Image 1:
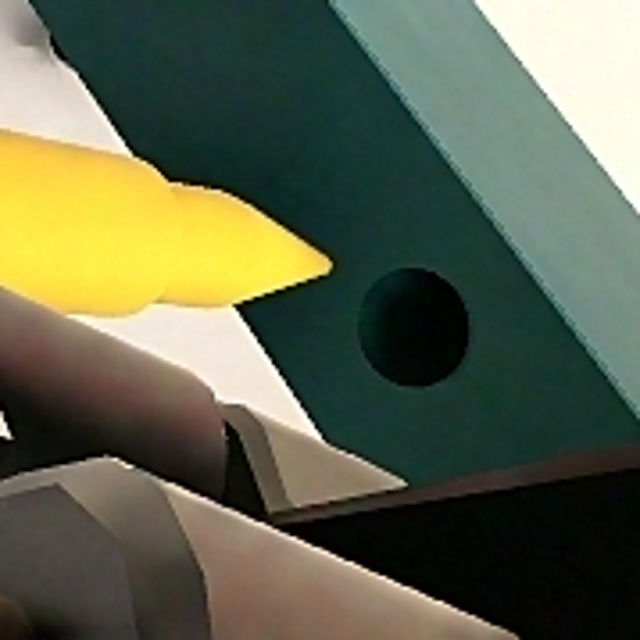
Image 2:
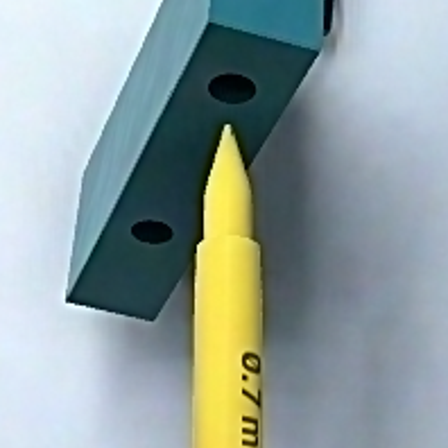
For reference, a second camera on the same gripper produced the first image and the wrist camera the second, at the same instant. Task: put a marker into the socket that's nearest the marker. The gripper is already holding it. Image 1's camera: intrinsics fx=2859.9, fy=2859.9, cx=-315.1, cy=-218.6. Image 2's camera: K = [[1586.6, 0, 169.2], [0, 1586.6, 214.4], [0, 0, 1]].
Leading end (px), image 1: [328, 265]
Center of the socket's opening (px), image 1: [412, 327]
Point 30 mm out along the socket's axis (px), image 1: [202, 318]
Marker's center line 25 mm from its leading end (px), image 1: [86, 231]
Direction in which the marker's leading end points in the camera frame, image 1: [0.74, 0.19, 0.65]
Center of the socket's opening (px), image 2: [232, 89]
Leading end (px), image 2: [228, 123]
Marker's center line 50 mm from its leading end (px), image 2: [228, 419]
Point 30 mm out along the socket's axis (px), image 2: [219, 244]
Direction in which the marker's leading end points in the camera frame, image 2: [0.01, -0.92, 0.40]
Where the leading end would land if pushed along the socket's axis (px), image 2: [229, 112]
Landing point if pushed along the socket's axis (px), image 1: [343, 267]
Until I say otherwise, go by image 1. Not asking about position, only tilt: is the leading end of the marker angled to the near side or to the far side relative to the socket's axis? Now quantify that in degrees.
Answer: Near side, 11 degrees
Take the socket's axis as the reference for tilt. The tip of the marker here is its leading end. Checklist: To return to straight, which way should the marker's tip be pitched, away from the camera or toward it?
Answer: The tip should be pitched 11° away from the camera.
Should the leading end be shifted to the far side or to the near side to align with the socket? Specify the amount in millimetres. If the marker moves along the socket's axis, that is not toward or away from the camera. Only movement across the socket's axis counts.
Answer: Near side, 5 mm
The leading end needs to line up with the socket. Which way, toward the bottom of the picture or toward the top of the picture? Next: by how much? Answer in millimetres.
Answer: Down, 4 mm
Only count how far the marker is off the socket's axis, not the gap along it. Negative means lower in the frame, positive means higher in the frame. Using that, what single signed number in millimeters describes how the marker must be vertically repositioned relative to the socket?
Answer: -4 mm
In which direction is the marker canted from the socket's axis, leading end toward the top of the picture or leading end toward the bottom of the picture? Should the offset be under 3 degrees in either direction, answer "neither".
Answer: neither
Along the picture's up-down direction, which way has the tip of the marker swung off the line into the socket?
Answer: Downward
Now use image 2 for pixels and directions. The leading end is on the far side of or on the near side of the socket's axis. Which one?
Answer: Far side
